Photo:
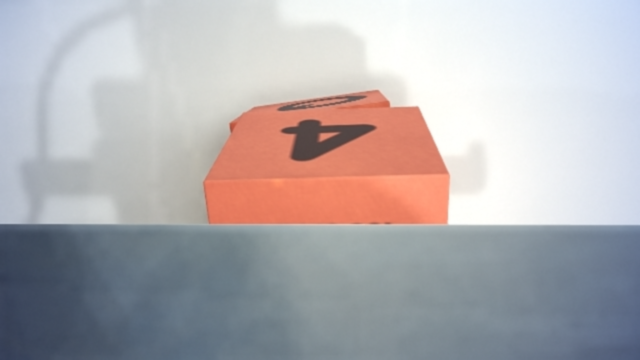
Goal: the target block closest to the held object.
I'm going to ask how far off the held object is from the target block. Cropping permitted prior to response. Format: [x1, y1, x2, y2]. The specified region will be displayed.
[210, 0, 540, 330]
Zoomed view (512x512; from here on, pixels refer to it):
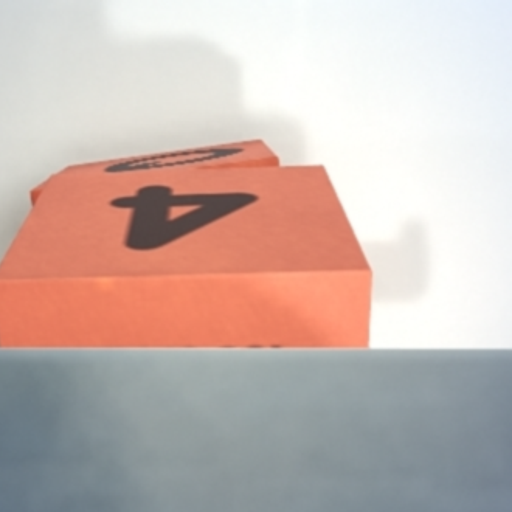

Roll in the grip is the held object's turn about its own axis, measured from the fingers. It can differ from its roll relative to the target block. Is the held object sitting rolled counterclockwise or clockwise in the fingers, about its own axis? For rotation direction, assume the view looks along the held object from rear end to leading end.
Counterclockwise

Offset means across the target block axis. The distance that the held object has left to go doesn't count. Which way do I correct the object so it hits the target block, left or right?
left

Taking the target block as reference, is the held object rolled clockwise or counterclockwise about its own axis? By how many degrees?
Clockwise, 6.1°

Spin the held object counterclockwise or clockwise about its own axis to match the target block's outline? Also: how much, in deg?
Counterclockwise, 6.1°

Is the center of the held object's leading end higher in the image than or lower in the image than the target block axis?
Higher

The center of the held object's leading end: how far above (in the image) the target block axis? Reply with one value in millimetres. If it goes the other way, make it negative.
2.2

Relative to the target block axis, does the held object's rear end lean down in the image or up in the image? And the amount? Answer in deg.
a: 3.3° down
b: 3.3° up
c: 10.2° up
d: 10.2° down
d

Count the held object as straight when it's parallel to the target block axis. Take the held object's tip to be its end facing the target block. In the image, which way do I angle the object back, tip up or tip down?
Tip down

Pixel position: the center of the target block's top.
(170, 294)

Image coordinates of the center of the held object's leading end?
(191, 293)

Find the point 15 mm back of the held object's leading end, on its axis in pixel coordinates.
(189, 328)

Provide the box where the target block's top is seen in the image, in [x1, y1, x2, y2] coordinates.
[27, 153, 307, 424]

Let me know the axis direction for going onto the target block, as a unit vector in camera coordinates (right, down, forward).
[0.04, -0.23, 0.97]

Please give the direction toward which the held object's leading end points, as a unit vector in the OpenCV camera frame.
[0.04, -0.39, 0.92]

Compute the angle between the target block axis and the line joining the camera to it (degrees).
14.2°

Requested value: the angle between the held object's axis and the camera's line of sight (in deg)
24.2°

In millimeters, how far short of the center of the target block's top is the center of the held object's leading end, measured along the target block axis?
Can't tell exactly when looking along the axis: about 0 to 13 mm. A look from the side would help.

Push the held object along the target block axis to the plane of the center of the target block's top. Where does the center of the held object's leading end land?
(191, 283)

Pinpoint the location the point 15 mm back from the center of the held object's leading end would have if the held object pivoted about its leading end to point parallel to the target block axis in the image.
(190, 314)
